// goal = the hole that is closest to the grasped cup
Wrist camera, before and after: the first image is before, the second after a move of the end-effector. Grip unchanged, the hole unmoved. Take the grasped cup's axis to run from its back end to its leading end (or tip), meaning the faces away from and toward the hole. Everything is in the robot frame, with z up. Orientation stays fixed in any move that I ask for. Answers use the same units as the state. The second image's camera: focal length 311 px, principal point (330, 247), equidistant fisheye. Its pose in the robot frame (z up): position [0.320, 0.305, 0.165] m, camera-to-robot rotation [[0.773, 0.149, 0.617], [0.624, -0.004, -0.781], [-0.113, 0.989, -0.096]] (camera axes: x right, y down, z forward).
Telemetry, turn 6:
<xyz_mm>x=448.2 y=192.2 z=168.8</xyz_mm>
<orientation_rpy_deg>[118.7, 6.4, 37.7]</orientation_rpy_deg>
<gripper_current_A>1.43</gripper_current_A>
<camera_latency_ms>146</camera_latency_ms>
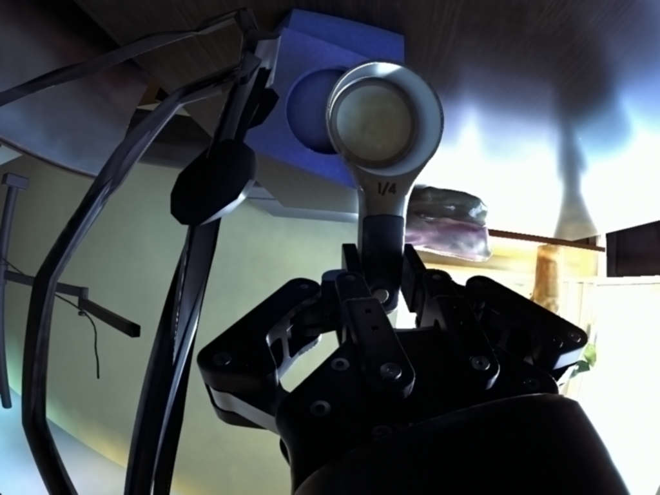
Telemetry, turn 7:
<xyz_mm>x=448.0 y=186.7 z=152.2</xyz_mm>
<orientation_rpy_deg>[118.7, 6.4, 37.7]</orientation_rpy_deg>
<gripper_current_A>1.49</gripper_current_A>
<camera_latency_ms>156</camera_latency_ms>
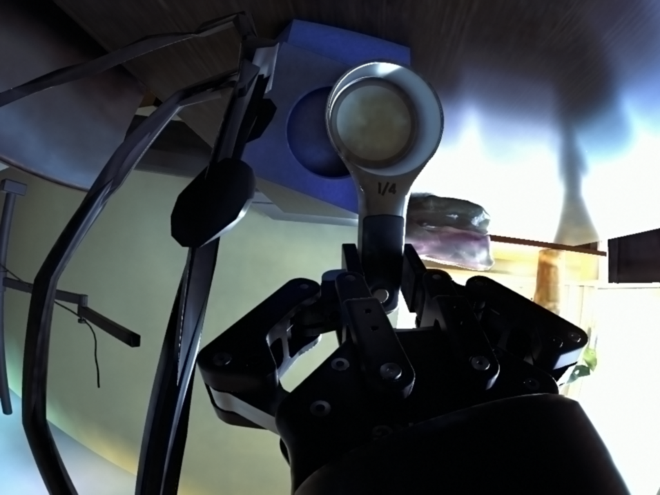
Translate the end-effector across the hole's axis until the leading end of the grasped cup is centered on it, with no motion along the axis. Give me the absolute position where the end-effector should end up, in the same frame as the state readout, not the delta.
x=432.8 y=173.3 z=159.4

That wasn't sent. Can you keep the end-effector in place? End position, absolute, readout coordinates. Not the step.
x=448.0 y=186.7 z=152.2

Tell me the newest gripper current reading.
1.49 A
